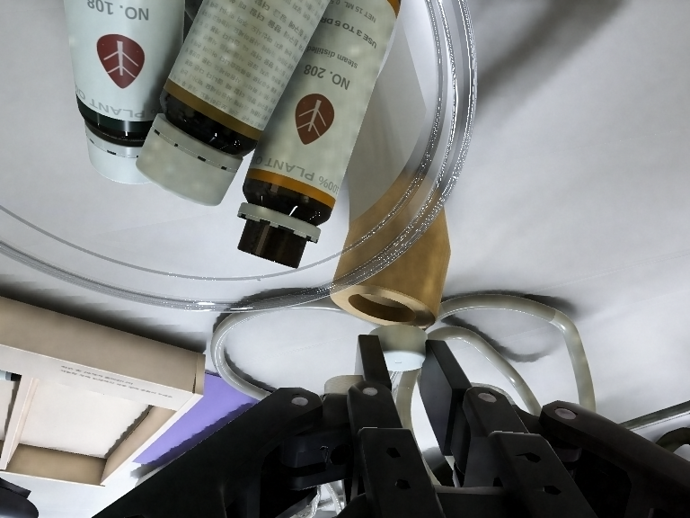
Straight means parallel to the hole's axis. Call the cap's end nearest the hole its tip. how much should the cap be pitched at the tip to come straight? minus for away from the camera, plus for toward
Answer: +8°
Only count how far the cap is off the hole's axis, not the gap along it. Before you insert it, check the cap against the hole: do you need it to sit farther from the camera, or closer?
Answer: Closer
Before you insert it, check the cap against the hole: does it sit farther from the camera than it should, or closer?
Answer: Farther
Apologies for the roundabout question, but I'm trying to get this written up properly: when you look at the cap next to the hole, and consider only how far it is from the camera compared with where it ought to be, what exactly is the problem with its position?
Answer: It's too far from the camera
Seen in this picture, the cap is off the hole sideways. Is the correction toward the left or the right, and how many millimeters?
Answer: Toward the left, 8 mm
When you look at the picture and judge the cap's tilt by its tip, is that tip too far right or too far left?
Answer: The tip is too far left.
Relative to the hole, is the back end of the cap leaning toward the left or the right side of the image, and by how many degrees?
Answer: Toward the right side, 14 degrees
